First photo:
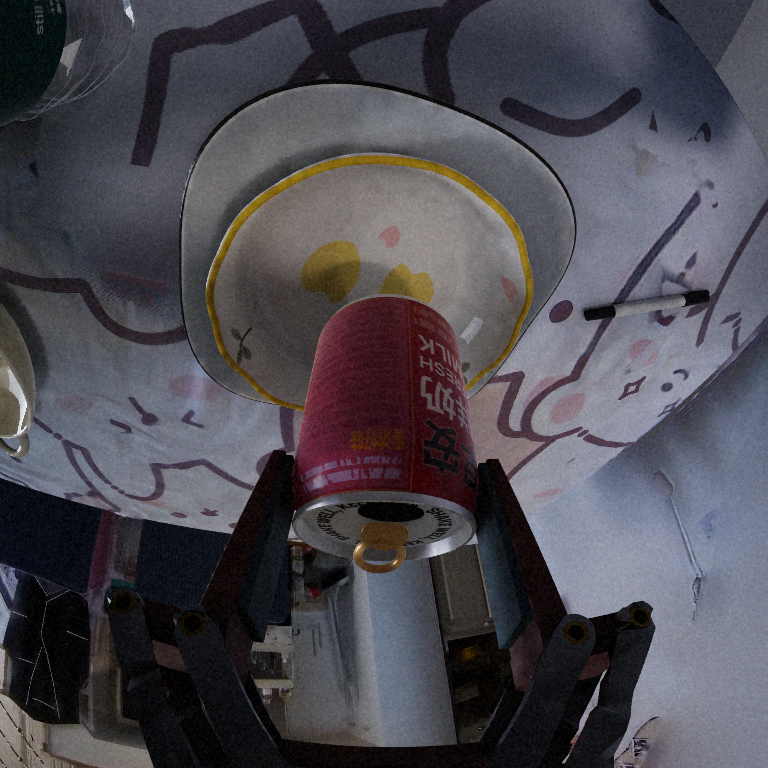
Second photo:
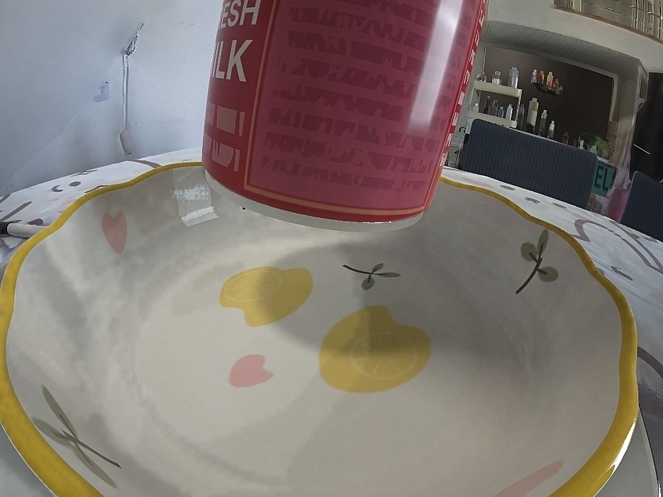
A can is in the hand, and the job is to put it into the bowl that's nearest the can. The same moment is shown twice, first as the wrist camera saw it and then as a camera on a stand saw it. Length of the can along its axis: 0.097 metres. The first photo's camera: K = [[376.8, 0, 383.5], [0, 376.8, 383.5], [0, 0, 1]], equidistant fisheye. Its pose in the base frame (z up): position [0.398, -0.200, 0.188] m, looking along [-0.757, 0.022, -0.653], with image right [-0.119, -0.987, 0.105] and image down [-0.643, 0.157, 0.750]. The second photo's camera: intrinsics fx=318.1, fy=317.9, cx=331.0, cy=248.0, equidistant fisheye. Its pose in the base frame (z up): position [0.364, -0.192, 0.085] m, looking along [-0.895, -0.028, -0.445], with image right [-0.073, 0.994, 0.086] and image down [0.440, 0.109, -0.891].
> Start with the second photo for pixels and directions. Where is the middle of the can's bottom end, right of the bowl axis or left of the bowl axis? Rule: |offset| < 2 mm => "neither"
left
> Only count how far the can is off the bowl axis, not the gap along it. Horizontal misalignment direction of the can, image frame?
left
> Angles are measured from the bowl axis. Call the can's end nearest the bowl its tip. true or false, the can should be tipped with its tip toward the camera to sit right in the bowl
true
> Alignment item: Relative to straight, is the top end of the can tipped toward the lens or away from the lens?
The top end is tipped 3° toward the lens.
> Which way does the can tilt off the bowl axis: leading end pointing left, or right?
left
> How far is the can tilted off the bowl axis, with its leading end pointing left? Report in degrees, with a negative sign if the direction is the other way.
7
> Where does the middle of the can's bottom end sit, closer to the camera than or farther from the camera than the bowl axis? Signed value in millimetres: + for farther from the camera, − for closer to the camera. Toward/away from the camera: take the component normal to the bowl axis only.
14.6
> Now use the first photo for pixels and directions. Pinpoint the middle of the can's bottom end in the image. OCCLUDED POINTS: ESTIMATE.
(387, 349)
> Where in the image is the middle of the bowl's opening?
(374, 321)
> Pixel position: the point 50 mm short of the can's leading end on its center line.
(386, 439)
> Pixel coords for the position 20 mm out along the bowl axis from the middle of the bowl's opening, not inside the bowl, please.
(378, 351)
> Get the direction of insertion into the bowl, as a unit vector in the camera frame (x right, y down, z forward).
[-0.10, -0.75, 0.65]
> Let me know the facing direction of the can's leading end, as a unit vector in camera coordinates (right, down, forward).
[0.02, -0.73, 0.68]
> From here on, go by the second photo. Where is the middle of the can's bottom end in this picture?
(316, 179)
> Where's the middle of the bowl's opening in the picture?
(324, 213)
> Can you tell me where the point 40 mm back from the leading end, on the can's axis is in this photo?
(346, 38)
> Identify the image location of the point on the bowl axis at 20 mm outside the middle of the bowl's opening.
(331, 131)
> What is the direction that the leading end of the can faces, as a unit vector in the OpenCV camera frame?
[-0.20, 0.85, 0.48]
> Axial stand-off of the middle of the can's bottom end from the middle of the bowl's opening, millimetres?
4.7 mm
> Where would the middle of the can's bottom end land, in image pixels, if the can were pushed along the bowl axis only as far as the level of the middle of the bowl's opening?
(315, 195)
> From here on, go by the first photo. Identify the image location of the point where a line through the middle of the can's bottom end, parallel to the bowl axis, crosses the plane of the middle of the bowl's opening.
(386, 342)
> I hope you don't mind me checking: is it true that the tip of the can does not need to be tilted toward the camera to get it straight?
No
